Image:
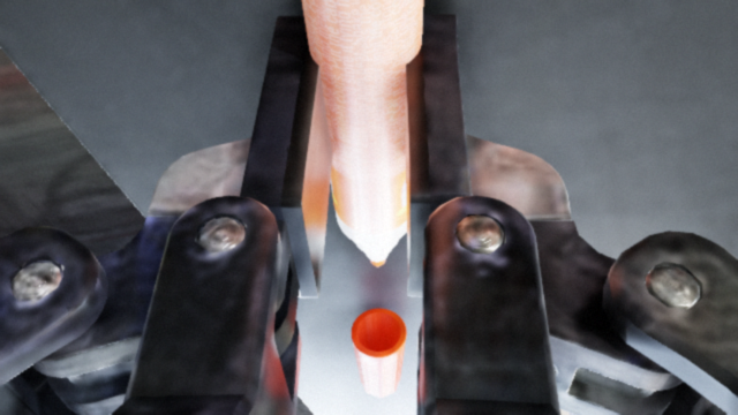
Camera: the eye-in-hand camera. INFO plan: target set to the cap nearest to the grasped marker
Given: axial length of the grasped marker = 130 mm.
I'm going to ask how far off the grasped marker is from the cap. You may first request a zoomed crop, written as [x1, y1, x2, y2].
[250, 170, 480, 400]
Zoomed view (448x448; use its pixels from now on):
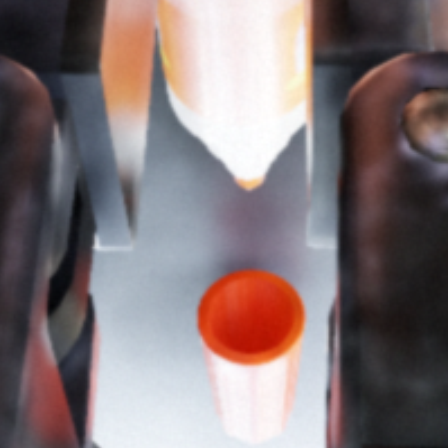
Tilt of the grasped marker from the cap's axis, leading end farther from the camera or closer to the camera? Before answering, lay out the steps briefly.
If it were straight, the grasped marker would be seen about 35° from end-on
It's seen about 25° from end-on
Its tail end leans 35 - 25 = 10° closer to the camera, so its leading end points farther from the camera
=> farther
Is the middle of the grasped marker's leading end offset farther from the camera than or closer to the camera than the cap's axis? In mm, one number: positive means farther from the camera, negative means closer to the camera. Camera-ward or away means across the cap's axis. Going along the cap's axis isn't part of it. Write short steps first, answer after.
Leading end at (249, 185), cap at (251, 315)
Gap along the axis ≈ 23.1 mm
Pushed straight in, it lands at (252, 284)
Its miss has a component of 30.2 px farther from the camera
Scale that way ≈ 6.56 px/mm
Offset = 30.2 / 6.56 = 4.6 mm
=> 4.6
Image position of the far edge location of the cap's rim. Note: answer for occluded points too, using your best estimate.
(249, 278)
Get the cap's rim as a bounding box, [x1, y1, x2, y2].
[208, 278, 293, 353]
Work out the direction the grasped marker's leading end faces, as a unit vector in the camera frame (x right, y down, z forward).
[0.04, 0.50, 0.87]
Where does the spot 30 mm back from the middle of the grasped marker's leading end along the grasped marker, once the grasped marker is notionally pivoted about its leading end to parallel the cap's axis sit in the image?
(244, 17)
